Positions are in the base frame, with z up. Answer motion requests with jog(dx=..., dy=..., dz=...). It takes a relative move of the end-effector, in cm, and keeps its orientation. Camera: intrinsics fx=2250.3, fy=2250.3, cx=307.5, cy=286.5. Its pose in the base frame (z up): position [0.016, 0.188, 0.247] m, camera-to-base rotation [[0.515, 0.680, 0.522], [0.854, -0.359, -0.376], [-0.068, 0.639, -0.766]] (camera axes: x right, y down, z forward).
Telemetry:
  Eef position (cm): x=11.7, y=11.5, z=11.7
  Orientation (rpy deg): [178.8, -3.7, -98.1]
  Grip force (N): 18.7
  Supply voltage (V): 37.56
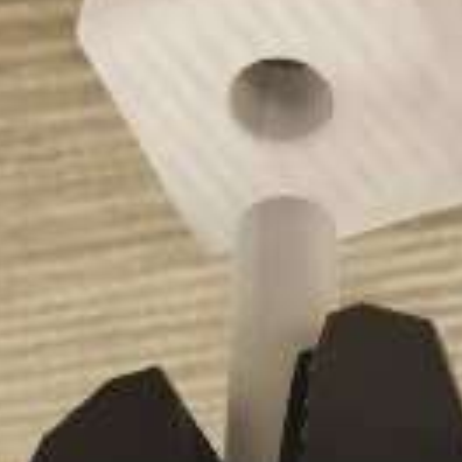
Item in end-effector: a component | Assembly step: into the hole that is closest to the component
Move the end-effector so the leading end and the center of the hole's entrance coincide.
jog(dx=-0.4, dy=0.0, dz=-1.5)
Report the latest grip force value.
18.7 N
